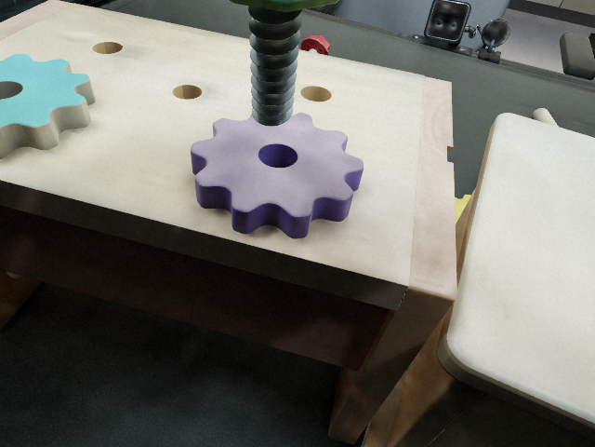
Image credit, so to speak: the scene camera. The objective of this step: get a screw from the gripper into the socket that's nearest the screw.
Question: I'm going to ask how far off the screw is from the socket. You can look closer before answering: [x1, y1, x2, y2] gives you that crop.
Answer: [120, 0, 390, 270]
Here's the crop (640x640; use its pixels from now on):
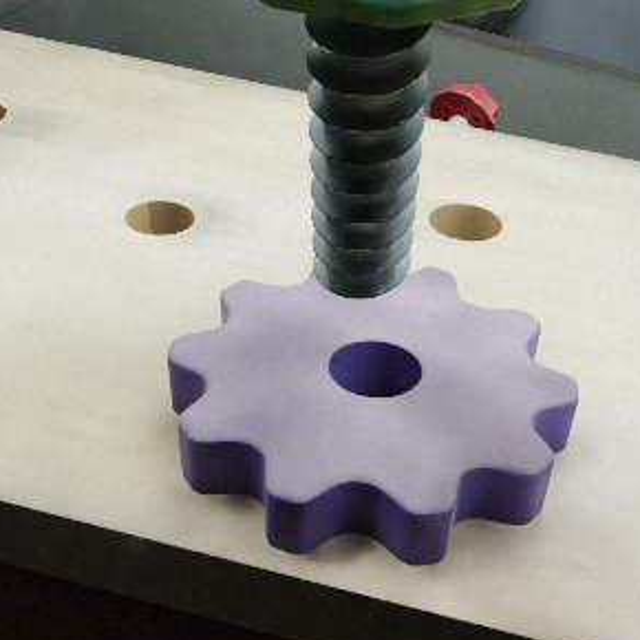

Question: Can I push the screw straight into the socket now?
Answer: Not yet. Swing the screw's top 17° farther from the camera, pivoting on its lower end. Shift the screw 3.1 mm right and 2.4 mm closer to the camera. Then push it straight in.

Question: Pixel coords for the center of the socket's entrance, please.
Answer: (375, 367)

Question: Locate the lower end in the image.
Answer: (356, 271)

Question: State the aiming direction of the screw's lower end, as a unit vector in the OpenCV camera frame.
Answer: [-0.08, 0.45, 0.89]

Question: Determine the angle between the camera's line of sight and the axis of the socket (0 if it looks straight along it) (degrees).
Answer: 53

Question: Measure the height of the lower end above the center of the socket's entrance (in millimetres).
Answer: 12.3

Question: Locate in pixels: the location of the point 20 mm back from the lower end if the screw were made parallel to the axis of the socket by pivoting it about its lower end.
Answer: (366, 106)

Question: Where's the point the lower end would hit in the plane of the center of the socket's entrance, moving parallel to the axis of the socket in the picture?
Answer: (352, 354)
